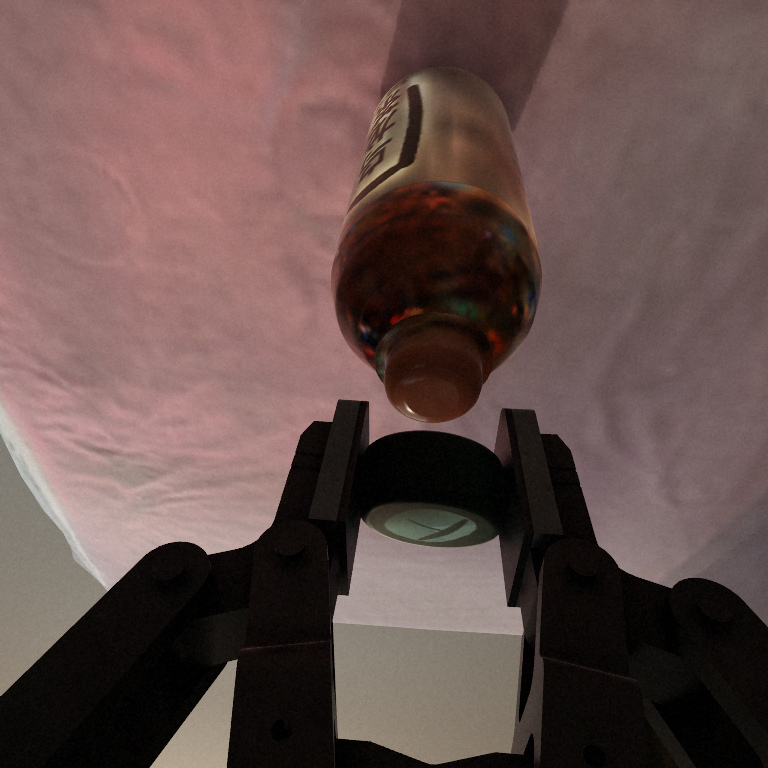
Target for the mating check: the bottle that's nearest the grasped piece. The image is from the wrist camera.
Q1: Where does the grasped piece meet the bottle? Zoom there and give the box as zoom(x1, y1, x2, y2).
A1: zoom(270, 320, 610, 660)
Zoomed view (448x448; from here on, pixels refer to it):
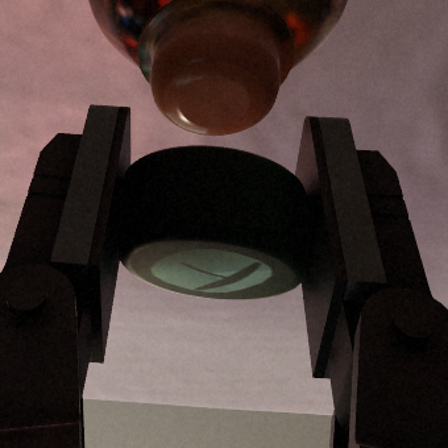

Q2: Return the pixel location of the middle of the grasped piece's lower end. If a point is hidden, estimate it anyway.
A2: (213, 183)

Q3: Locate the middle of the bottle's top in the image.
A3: (214, 103)

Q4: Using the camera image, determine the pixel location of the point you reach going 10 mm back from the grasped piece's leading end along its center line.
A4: (211, 239)

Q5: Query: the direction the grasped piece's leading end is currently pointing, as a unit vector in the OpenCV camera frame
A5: [0.09, -0.84, 0.54]

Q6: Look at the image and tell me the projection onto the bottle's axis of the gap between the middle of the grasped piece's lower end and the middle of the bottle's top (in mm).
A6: 23.9

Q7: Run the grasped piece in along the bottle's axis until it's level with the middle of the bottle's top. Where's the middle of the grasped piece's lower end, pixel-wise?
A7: (213, 88)

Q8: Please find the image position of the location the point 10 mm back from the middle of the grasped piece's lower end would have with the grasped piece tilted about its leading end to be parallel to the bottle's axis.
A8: (213, 231)

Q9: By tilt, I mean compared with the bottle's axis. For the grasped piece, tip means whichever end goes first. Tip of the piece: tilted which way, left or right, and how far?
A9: 2° to the right

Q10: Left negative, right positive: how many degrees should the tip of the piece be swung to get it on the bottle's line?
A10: -2°

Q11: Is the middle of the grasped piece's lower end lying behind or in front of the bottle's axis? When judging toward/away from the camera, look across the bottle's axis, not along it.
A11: in front

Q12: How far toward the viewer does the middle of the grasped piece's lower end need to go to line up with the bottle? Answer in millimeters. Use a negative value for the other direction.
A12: -4.1

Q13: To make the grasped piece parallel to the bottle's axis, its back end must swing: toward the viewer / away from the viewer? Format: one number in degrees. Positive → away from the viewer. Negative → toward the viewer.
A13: -15
